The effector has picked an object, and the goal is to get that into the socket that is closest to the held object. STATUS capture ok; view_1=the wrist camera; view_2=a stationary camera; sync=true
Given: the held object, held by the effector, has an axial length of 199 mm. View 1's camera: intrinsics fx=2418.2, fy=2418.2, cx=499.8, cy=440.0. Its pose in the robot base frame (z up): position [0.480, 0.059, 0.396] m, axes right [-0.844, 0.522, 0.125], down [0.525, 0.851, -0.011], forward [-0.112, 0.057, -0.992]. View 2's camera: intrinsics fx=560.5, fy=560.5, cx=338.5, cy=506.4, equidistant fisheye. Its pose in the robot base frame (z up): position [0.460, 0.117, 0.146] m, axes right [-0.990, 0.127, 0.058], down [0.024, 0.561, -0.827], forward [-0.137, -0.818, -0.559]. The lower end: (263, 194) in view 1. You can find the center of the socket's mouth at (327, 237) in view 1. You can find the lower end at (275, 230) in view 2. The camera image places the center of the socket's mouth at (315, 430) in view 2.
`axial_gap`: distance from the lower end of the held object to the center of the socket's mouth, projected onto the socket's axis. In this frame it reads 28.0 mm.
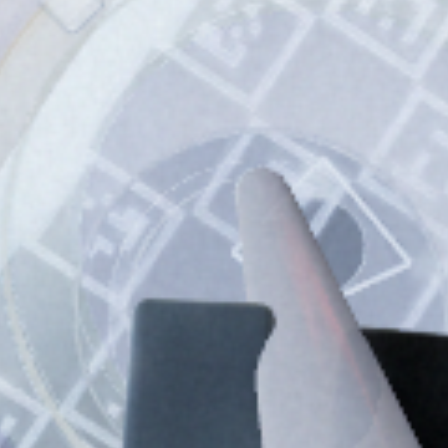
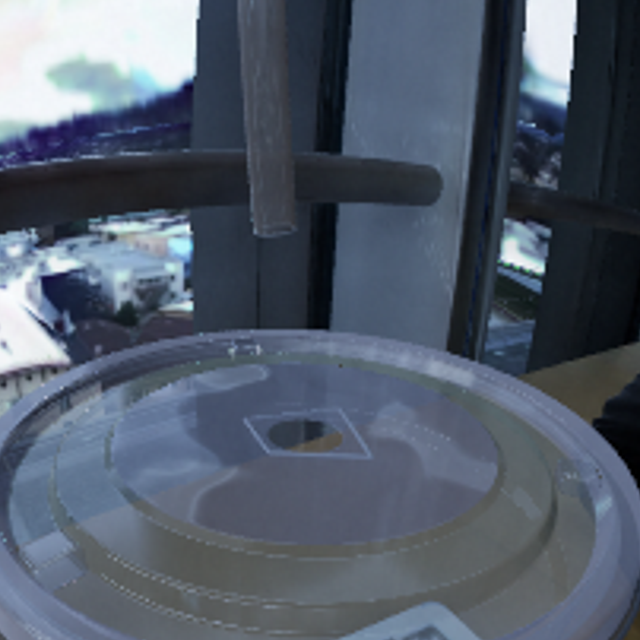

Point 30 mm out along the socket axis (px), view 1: (343, 211)
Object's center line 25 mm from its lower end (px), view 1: (267, 210)
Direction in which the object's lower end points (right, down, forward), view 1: [-0.11, -0.16, 0.98]
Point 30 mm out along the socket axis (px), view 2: (325, 221)
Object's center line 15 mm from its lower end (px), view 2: (268, 124)
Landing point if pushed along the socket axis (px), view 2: (272, 413)
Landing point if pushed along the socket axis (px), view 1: (256, 221)
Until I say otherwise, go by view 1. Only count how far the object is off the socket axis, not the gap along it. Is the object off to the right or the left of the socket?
It's off to the left.
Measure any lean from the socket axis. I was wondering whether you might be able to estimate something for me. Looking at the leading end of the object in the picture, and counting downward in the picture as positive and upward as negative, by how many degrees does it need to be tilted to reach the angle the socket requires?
+10°
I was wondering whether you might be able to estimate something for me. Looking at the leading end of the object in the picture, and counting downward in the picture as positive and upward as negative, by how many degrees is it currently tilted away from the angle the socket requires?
-10°
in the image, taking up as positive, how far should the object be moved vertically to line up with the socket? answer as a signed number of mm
-2 mm
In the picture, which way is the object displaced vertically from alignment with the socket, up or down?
Up
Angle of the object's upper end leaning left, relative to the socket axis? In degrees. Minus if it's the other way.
+1
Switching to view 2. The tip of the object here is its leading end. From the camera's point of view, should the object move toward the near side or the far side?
Toward the near side.
